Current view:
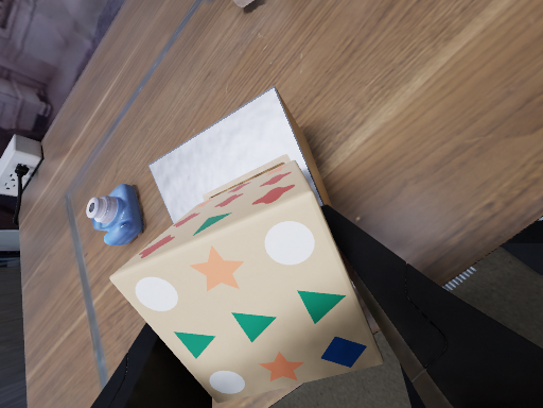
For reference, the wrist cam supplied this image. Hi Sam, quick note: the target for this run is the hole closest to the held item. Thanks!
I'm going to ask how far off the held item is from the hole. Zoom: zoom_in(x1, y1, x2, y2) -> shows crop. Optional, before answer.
zoom_in(110, 90, 410, 390)
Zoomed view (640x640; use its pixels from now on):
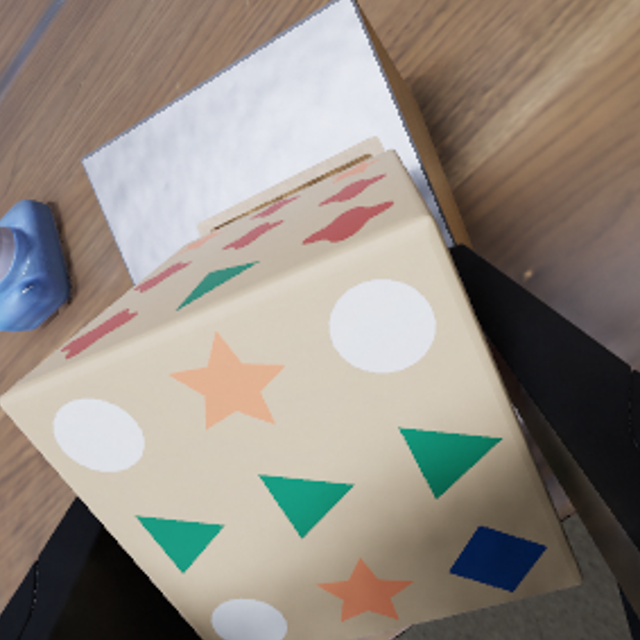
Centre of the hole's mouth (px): (321, 283)
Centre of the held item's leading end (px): (335, 297)
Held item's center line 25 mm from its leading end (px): (326, 354)
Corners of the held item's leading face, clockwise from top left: (183, 244), (394, 145), (479, 347), (288, 415)
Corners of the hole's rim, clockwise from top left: (207, 230), (371, 151), (452, 344), (278, 397)
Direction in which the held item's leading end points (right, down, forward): [0.05, -0.33, 0.94]
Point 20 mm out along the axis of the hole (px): (295, 300)
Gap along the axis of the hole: 17 mm
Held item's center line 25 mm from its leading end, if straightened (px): (297, 328)
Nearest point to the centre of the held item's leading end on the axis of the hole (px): (299, 298)
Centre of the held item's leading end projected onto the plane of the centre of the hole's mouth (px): (352, 282)
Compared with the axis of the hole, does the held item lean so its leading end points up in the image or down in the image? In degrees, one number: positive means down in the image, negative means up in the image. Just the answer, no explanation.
-12
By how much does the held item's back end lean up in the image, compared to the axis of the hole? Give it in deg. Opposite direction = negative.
-12
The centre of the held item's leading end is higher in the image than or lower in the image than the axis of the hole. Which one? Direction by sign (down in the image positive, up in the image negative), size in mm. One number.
-1
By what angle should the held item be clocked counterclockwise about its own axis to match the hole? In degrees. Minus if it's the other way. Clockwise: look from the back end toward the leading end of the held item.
+1
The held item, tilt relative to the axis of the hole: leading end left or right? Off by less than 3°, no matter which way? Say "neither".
Left
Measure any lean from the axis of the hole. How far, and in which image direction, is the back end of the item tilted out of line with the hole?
13° to the right
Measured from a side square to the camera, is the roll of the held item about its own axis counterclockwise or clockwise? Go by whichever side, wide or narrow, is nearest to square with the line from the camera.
Counterclockwise
